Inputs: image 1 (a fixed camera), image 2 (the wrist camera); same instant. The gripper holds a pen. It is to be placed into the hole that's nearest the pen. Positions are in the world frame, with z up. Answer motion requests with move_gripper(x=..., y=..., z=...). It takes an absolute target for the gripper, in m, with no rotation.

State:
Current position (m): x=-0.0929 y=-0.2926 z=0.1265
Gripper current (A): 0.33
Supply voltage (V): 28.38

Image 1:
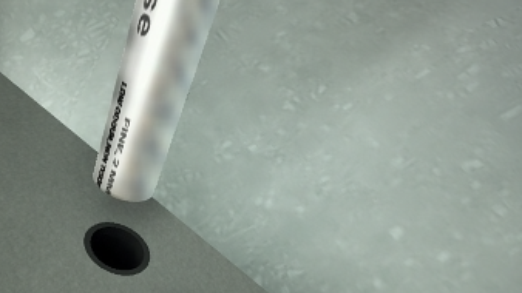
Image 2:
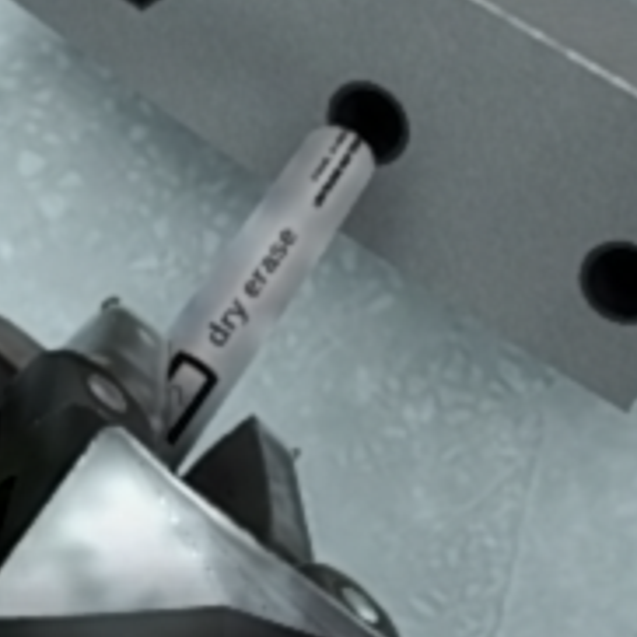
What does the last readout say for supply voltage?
28.38 V
